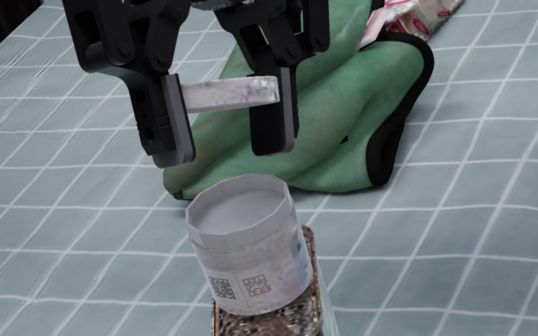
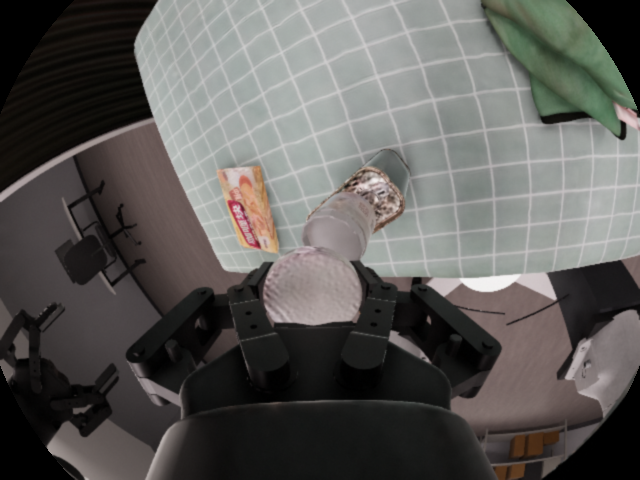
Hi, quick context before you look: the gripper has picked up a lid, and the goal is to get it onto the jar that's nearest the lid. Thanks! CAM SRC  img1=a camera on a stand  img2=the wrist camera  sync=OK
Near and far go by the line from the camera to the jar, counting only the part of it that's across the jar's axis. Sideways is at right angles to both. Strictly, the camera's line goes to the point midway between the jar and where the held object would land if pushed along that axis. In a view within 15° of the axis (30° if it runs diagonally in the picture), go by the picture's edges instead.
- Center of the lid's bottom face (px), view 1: (217, 108)
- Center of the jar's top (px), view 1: (236, 203)
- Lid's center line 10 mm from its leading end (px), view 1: (215, 85)
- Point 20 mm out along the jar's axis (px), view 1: (223, 166)
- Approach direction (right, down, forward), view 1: [0.27, 0.83, 0.49]
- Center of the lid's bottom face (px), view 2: (312, 289)
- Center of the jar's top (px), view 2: (330, 244)
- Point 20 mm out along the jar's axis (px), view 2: (318, 261)
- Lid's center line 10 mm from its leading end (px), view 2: (312, 299)
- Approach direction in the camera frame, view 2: [0.41, -0.53, 0.74]
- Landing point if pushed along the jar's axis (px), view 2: (339, 246)
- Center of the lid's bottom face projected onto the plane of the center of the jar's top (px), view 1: (246, 194)
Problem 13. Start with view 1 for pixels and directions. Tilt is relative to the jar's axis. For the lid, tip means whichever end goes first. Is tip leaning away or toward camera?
toward
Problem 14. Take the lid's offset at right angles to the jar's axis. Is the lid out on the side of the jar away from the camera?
Yes
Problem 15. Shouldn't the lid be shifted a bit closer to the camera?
Yes
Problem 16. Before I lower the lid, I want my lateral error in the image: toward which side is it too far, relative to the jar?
The right.
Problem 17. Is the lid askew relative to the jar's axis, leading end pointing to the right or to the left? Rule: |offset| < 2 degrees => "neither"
Left
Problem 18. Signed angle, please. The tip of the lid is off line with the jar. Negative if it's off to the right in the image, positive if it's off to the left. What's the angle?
12°
